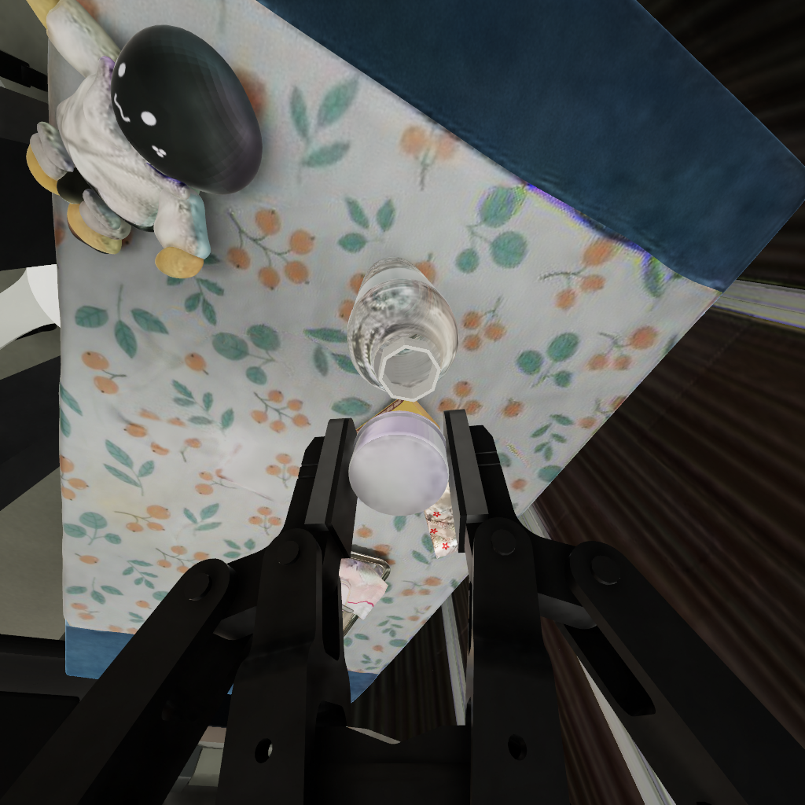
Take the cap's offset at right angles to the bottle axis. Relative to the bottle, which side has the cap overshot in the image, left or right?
Left
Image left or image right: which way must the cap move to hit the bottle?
Image right
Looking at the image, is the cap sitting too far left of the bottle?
Yes
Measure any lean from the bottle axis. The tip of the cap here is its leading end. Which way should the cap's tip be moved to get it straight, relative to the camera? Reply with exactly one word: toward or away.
toward
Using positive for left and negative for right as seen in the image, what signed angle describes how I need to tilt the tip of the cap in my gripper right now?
4°
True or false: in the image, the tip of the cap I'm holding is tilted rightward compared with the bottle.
True
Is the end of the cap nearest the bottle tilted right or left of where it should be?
right
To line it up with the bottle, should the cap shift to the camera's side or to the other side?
the camera's side
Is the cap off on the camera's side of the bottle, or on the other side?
the other side
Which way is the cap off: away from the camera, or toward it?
away
